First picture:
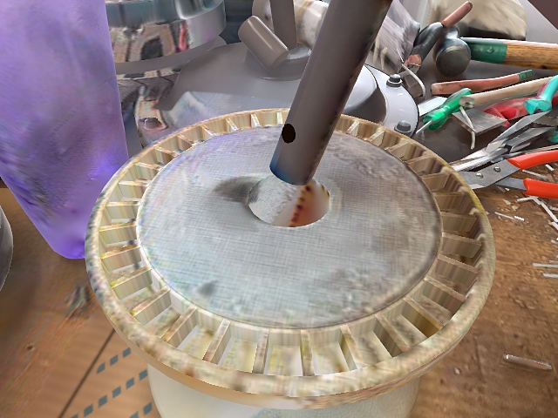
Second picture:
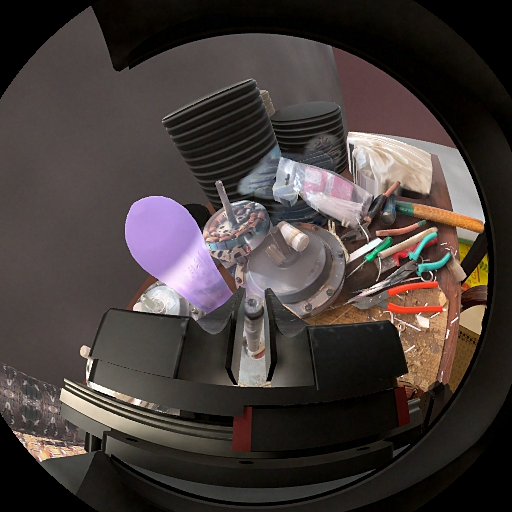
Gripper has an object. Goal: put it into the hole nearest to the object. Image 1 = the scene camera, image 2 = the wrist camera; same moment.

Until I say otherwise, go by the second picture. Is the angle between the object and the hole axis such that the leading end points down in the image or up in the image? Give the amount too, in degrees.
0°
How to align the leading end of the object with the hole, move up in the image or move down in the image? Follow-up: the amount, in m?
0.000 m
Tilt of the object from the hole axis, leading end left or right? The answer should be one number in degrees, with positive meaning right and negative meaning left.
-19
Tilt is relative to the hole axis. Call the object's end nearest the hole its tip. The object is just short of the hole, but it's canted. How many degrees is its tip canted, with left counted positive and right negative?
+19°
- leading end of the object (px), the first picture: (290, 173)
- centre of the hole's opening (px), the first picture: (289, 198)
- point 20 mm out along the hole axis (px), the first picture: (291, 146)
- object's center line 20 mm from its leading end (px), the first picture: (314, 115)
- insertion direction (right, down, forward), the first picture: [-0.01, 0.74, 0.67]
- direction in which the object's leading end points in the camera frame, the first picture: [-0.32, 0.77, 0.54]
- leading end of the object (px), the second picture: (253, 346)
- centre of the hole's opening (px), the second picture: (256, 347)
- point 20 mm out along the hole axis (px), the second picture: (250, 344)
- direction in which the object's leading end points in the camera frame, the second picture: [-0.01, 0.63, 0.78]
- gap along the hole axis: 0.010 m
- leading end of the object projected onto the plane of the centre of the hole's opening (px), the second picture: (256, 348)
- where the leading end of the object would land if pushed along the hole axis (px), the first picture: (289, 198)
